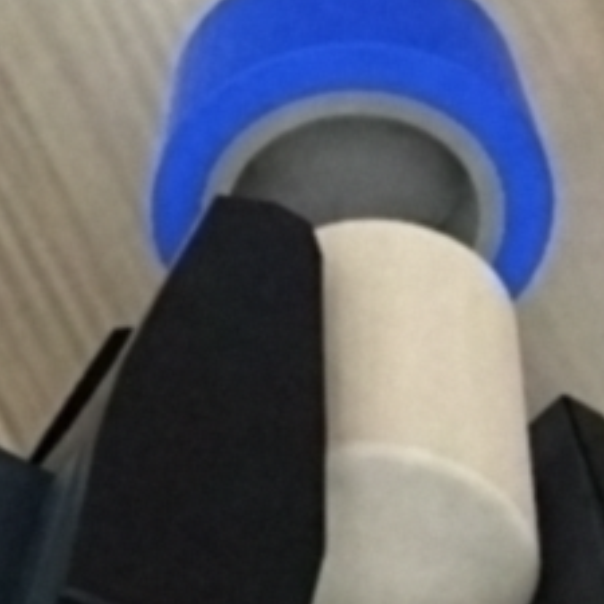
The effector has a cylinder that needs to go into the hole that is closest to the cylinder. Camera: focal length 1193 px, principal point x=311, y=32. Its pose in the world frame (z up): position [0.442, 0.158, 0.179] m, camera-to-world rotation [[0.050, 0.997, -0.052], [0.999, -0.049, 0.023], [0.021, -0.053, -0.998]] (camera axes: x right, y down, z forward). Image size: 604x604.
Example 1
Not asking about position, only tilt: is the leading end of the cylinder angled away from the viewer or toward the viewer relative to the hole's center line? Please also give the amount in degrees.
Toward, 1°
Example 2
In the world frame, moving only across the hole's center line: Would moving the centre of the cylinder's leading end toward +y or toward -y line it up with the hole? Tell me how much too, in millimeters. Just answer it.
-y, 1.6 mm
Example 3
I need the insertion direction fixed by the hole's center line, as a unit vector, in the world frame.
[-0.51, 0.03, -0.86]
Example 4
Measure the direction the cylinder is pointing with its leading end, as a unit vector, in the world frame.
[-0.52, 0.12, -0.84]
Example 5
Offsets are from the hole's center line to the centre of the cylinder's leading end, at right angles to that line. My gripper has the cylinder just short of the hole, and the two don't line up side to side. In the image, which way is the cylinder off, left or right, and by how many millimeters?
Right, 1.8 mm
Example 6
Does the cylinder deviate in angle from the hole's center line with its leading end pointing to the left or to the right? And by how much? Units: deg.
Right, 5°
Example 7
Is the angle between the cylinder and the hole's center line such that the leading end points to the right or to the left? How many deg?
Right, 5°
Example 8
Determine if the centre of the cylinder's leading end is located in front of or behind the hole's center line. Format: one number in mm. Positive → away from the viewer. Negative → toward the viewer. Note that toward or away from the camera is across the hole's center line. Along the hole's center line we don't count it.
-3.5
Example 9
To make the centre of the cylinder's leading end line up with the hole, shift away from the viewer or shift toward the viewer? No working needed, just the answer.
Away
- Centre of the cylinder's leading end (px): x=377, y=325
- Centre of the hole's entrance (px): x=353, y=222
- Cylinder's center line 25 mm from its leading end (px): x=368, y=526
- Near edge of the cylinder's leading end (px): x=368, y=214
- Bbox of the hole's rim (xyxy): [226, 113, 479, 320]
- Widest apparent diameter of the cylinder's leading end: 275 px
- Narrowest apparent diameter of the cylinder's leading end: 206 px
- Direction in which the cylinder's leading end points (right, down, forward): [0.08, -0.48, 0.87]
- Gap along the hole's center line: 22.8 mm
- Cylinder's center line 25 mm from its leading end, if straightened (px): x=395, y=521
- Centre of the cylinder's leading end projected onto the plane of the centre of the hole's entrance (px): x=365, y=197
